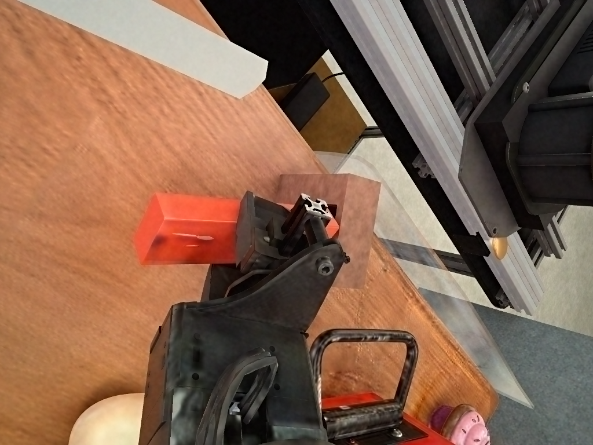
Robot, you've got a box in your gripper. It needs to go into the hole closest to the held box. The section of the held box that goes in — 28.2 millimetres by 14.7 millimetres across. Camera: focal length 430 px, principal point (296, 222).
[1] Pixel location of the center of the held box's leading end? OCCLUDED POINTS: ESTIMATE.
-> (320, 235)
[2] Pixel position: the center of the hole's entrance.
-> (322, 232)
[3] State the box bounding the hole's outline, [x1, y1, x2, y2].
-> [307, 203, 337, 263]
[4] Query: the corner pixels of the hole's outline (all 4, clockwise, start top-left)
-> (316, 203), (337, 204), (327, 263), (307, 258)
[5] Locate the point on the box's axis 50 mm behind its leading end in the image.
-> (241, 231)
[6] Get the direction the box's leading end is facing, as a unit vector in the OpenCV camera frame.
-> [0.75, 0.05, 0.66]
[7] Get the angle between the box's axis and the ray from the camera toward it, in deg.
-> 45°
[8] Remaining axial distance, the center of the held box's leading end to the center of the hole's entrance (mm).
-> 2.6 mm
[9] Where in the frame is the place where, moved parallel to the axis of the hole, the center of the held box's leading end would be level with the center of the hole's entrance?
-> (323, 235)
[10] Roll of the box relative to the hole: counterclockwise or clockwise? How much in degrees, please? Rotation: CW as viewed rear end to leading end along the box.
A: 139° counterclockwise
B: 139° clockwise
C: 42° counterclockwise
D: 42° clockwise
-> D
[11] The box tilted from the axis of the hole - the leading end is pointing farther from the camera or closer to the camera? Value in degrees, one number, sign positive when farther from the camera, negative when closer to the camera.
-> 6
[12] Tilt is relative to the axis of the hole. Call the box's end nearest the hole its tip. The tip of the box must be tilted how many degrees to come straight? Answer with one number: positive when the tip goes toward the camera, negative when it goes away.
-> +6°
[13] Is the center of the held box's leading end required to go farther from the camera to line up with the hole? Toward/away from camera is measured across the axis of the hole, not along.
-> Yes
